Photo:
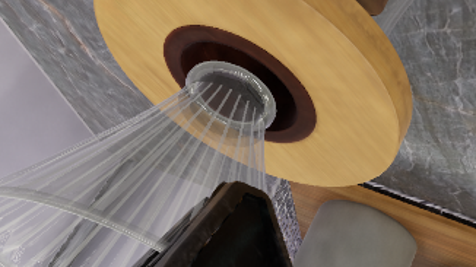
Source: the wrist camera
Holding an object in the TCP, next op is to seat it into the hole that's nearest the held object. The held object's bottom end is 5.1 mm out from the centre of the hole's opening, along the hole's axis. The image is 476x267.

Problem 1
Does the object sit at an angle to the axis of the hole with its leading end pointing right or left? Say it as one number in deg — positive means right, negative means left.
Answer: -3
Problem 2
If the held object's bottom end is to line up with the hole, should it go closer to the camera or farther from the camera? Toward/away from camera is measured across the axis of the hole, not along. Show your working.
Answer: Leading end at [231, 95], hole at [237, 89]
Gap along the axis ≈ 5.1 mm
Pushed straight in, it lands at [238, 84]
Its miss has a component of 5.0 px closer to the camera
Scale that way ≈ 1.36 px/mm
Offset = 5.0 / 1.36 = 3.7 mm
Final answer: Farther
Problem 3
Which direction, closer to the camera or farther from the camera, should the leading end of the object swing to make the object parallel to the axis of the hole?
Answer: Closer
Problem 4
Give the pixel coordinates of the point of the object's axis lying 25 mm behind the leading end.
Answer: [202, 149]
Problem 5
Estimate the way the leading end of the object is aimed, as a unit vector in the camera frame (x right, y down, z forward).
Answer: [0.36, -0.76, 0.54]
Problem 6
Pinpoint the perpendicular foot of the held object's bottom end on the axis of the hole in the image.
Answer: [230, 100]
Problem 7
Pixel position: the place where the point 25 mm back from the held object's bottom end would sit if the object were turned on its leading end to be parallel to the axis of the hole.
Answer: [196, 152]
